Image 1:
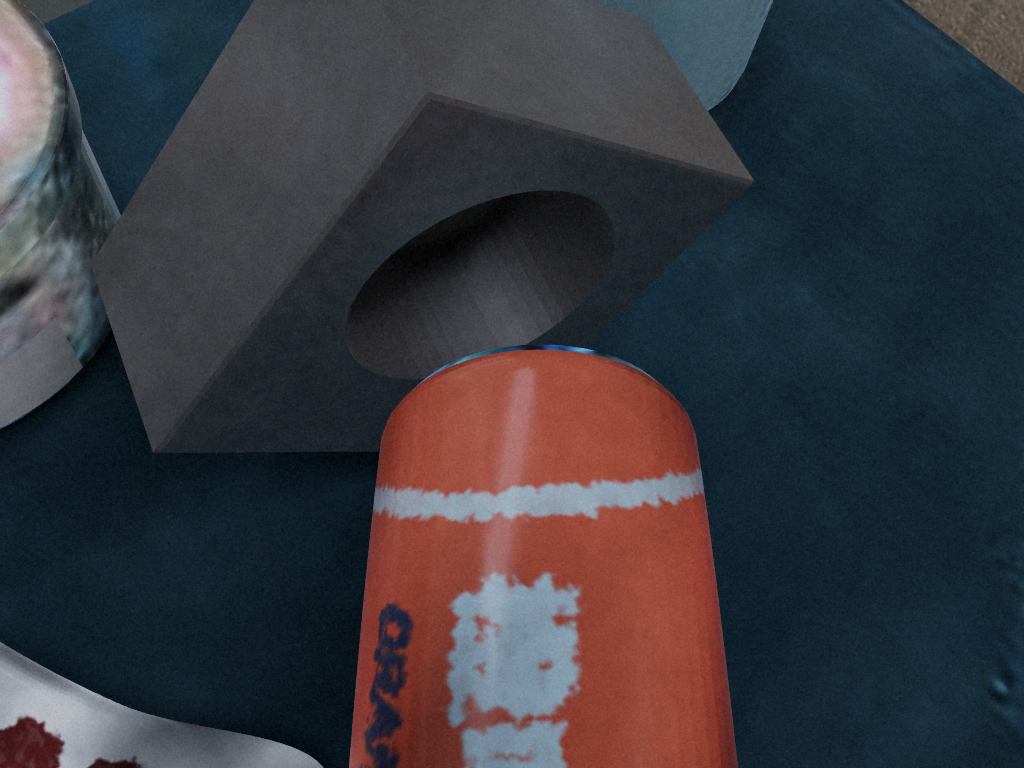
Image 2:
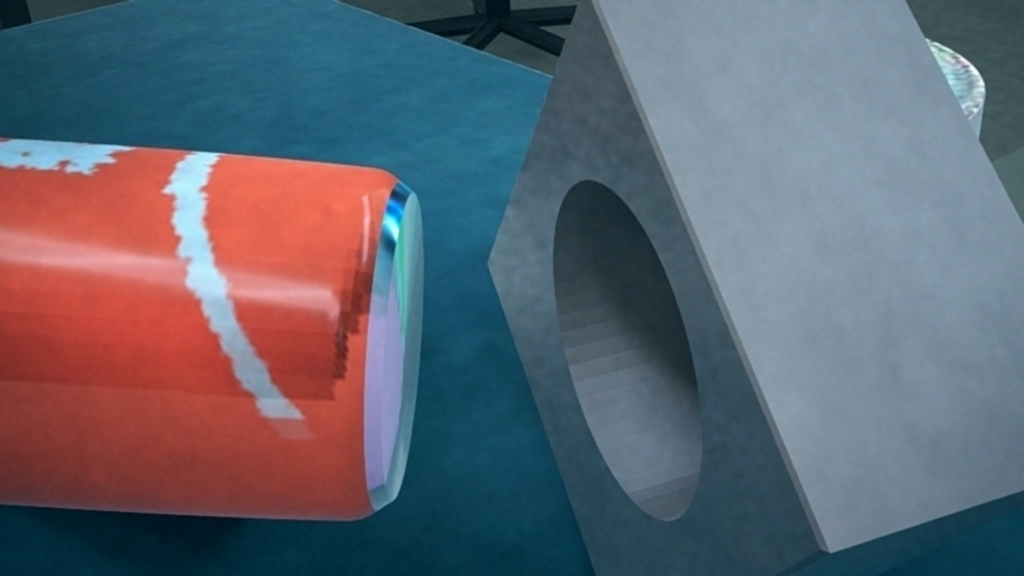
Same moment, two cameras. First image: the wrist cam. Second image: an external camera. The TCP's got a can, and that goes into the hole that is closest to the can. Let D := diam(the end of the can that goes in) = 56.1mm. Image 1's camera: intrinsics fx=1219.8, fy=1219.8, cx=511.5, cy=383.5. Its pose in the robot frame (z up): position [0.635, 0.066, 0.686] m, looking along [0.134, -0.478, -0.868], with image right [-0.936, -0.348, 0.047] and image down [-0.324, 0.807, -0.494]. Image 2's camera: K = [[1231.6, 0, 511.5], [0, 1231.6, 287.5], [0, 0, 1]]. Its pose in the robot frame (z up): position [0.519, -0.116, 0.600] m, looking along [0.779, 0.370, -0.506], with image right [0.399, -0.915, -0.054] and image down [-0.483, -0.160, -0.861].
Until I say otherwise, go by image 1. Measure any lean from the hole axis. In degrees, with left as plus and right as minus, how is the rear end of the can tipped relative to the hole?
+21°

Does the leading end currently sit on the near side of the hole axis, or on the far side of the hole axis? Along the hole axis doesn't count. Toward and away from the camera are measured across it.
Near side

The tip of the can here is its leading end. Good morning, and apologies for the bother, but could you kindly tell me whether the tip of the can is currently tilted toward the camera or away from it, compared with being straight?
Away

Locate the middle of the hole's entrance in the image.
[483, 291]

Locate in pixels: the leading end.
[538, 425]

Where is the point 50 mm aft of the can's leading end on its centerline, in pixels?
[541, 700]

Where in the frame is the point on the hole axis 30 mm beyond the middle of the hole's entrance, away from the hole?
[547, 417]

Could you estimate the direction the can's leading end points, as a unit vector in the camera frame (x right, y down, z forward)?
[0.00, -0.82, 0.57]

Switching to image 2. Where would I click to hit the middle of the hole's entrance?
[619, 350]

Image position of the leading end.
[404, 345]

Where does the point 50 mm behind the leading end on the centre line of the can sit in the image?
[87, 325]

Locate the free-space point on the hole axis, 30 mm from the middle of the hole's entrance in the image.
[444, 396]

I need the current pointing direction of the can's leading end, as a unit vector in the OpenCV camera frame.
[1.00, 0.06, -0.03]

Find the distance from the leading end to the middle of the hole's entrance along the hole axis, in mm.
34.4 mm

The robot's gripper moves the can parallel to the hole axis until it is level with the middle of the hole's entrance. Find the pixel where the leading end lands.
[606, 296]

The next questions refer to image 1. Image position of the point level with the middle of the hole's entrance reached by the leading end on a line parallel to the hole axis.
[462, 275]
